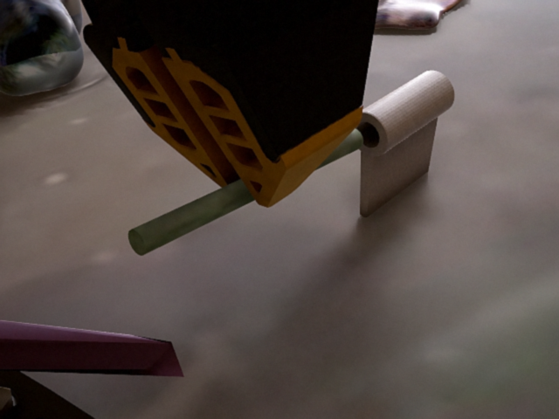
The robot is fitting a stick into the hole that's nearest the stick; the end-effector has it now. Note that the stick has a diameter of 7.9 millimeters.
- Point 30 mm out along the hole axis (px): [314, 169]
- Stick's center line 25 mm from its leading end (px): [308, 160]
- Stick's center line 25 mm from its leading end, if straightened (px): [308, 168]
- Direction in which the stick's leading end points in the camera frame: [0.69, -0.36, 0.62]
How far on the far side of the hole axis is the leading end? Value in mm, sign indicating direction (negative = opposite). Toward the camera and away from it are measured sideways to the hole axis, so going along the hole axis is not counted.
-1.3
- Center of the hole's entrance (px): [368, 134]
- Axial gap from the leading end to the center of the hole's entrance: 7.9 mm
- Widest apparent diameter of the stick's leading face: 22 px
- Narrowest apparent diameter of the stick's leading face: 16 px
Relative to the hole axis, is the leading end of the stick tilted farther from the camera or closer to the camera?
Farther
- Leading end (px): [354, 138]
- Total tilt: 6.3°
